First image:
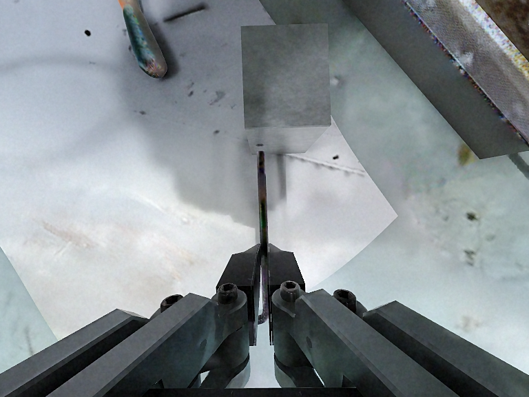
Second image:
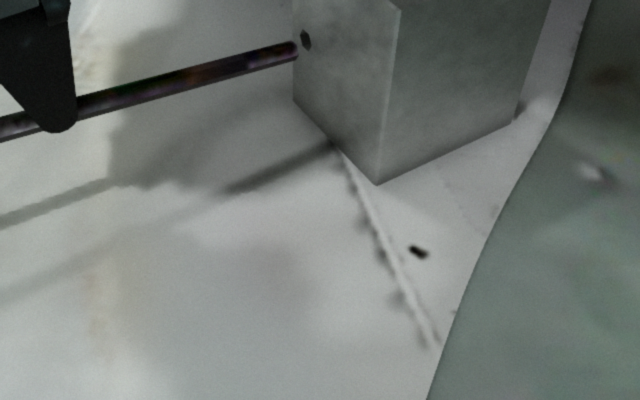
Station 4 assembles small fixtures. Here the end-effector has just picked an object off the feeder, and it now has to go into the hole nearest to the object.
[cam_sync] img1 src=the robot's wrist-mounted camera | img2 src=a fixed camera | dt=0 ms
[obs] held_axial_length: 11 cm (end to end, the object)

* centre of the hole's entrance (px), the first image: [259, 145]
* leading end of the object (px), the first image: [260, 151]
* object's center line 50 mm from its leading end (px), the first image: [263, 227]
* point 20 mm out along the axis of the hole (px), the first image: [261, 175]
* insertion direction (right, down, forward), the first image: [-0.04, -1.00, -0.01]
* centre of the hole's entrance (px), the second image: [305, 40]
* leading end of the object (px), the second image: [293, 50]
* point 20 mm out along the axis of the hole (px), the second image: [241, 61]
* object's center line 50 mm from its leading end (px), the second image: [116, 98]
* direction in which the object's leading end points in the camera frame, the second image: [0.83, -0.34, 0.44]
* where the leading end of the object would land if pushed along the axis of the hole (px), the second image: [306, 45]
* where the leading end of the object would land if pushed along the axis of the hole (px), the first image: [260, 145]
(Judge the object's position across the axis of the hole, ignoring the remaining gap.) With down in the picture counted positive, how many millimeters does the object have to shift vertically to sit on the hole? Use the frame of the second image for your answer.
-1.5 mm
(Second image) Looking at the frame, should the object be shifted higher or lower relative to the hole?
Higher
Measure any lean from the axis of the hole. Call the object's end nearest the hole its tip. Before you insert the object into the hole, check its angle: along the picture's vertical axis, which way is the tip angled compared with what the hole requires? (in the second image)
Down
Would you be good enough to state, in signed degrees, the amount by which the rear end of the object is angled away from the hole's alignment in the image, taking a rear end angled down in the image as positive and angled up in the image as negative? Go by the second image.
-3.2°
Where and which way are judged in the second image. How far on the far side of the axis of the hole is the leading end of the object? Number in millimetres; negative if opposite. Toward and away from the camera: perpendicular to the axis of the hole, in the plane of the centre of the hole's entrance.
0.7
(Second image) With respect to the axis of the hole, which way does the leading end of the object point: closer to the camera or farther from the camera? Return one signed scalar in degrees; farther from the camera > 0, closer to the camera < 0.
2.6
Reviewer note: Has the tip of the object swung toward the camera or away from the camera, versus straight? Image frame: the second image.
The tip has swung 2.6° away from the camera.
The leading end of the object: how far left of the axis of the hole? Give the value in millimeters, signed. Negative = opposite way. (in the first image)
-0.4
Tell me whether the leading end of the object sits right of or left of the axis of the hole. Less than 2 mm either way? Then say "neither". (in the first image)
neither
